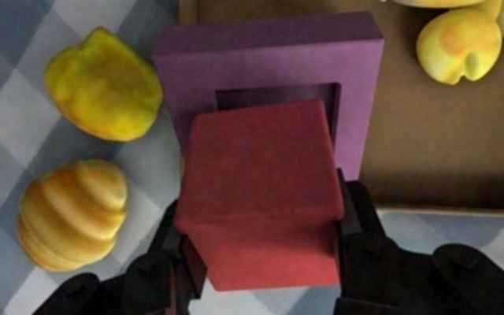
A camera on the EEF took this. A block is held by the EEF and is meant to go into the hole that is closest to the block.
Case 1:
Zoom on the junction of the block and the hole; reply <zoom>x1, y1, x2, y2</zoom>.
<zoom>50, 0, 350, 300</zoom>
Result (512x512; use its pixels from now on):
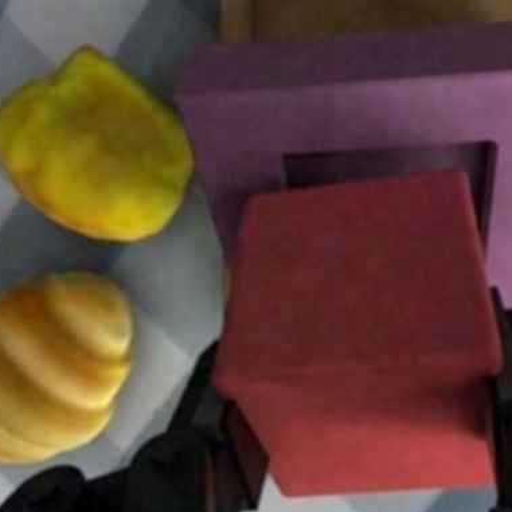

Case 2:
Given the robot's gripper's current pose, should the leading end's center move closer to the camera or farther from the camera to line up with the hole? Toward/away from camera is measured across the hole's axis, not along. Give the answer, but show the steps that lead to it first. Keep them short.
Leading end at x=368, y=255, hole at x=388, y=232
Gap along the axis ≈ 5.9 mm
Pushed straight in, it lands at x=367, y=240
Its miss has a component of 6.3 px farther from the camera
Scale that way ≈ 2.89 px/mm
Offset = 6.3 / 2.89 = 2.2 mm
=> closer

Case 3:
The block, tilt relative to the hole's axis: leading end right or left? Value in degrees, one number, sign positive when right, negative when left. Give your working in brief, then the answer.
Leading end at x=368, y=255
50 mm back along its center line: x=373, y=439
If it were straight, that would be at x=372, y=435
The difference has a component of 0.4 px right
At about 5.15 px/mm, that's 0.4 / 5.15 = 0.1 mm
Its back end leans asin(0.1 / 50) = 0° that way
=> 0

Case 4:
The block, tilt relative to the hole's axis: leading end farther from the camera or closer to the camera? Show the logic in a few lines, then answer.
Leading end at x=368, y=255
50 mm back along its center line: x=373, y=439
If it were straight, that would be at x=372, y=435
The difference has a component of 4.4 px farther from the camera
At about 2.62 px/mm, that's 4.4 / 2.62 = 1.7 mm
Its back end leans asin(1.7 / 50) = 2° that way, so its leading end points closer to the camera
=> closer

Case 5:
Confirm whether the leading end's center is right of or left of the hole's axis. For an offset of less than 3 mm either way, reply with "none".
left

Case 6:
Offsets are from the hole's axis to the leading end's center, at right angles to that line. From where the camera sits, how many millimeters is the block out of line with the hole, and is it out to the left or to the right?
5.4 mm, to the left

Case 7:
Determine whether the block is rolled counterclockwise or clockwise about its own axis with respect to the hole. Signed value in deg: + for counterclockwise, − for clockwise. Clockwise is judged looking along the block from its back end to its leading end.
5

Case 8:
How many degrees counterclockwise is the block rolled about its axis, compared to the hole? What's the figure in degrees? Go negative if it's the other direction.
5

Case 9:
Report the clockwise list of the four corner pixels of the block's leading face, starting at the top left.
x=244, y=192, x=464, y=162, x=470, y=307, x=295, y=326

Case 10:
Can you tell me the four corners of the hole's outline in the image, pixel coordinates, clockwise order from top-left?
x=272, y=154, x=499, y=139, x=481, y=295, x=303, y=304

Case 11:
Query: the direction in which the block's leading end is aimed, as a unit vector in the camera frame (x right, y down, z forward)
[0.01, -0.73, 0.68]

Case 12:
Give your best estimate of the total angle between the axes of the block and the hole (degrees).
2°
